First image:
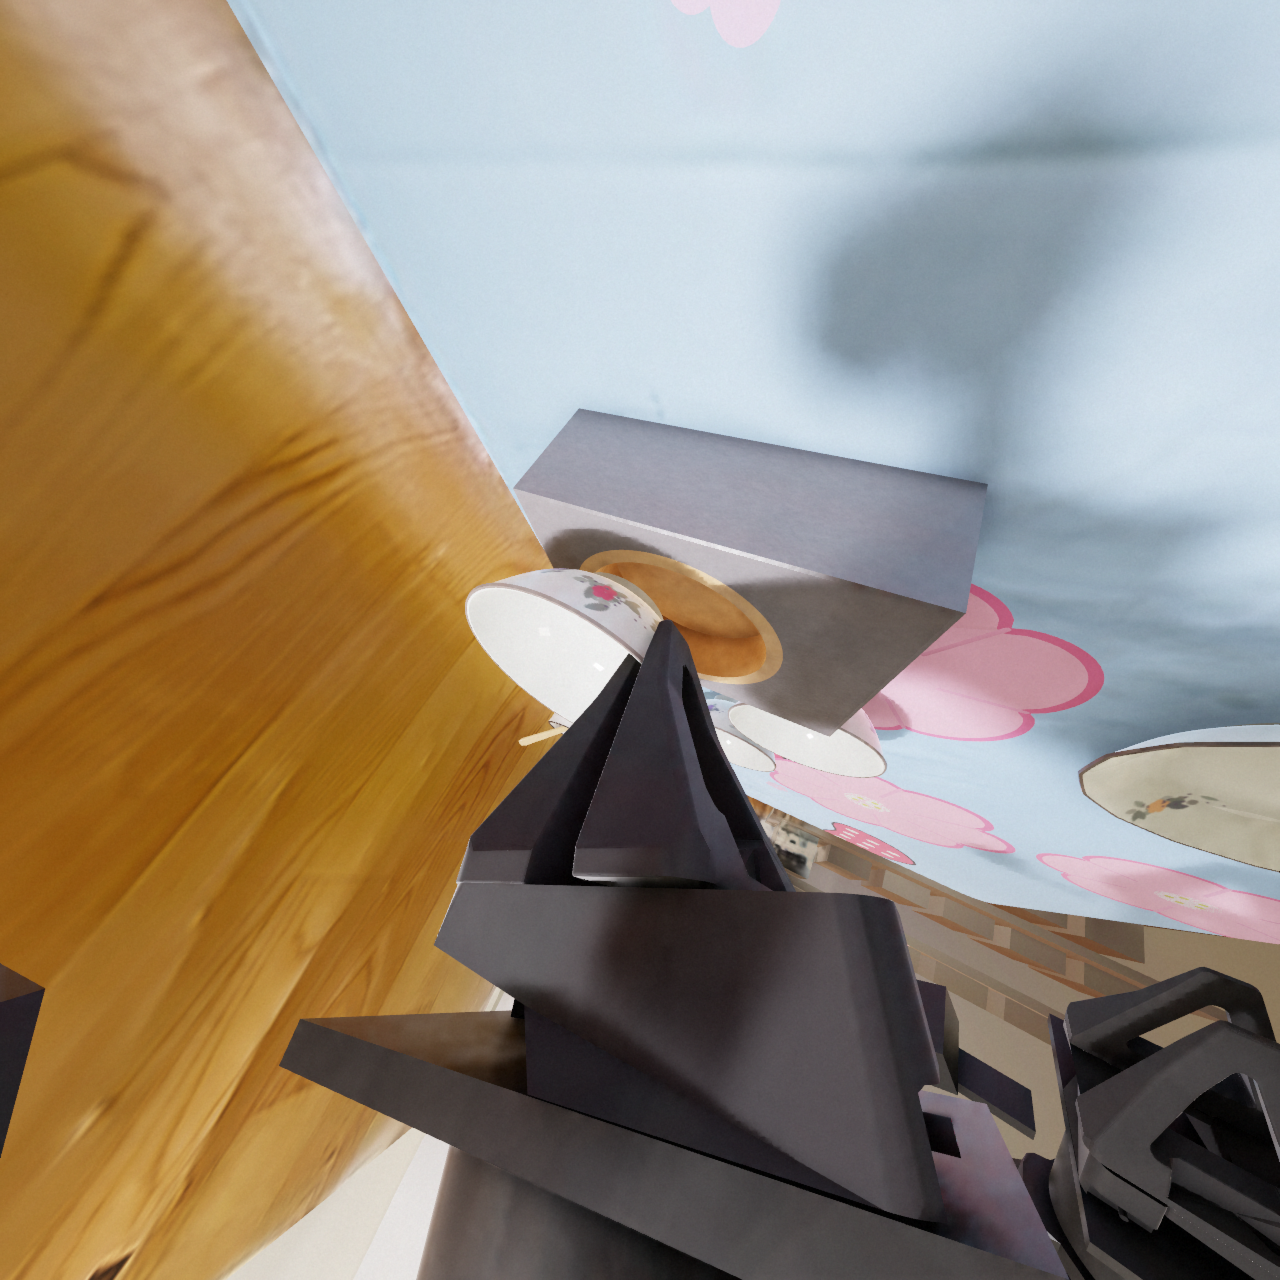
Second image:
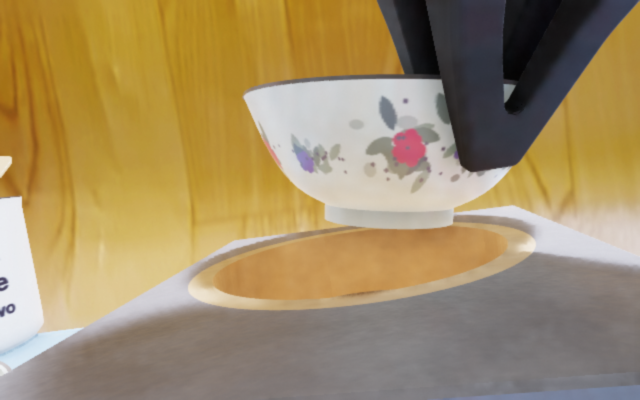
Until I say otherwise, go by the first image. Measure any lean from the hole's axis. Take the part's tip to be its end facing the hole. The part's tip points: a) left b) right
b
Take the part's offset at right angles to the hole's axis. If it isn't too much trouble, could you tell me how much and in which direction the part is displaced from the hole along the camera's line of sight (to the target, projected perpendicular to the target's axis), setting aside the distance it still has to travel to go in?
1.9 mm toward the camera
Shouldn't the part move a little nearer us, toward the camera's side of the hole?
No
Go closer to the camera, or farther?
Farther.
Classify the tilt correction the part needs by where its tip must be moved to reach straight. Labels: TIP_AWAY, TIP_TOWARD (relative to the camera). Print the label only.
TIP_TOWARD
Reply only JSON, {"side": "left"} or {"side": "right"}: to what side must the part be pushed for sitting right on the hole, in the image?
{"side": "right"}
